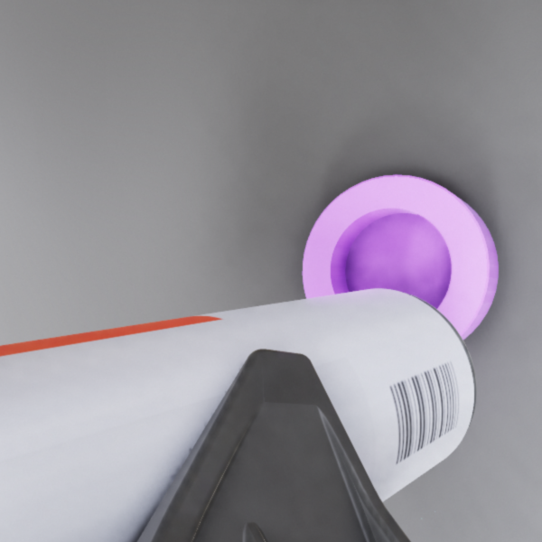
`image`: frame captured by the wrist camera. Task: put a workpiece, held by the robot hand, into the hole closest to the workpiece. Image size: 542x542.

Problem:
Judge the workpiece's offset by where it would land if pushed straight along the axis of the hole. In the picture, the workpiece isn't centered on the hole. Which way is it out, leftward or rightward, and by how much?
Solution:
Rightward, 25.5 mm
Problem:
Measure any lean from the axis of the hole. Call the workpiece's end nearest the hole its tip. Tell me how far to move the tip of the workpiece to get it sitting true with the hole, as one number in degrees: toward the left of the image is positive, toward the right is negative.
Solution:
13°
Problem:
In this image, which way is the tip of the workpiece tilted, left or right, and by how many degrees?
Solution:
Right, 13 degrees
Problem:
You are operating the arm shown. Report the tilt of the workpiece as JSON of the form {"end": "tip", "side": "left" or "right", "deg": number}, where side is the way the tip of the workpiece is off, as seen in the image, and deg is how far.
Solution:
{"end": "tip", "side": "right", "deg": 13}
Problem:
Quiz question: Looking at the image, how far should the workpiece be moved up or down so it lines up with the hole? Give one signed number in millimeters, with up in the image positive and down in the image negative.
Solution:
+33.8 mm
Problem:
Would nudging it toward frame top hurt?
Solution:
No
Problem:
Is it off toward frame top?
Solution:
No
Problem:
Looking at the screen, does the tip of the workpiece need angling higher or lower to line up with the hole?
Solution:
Lower
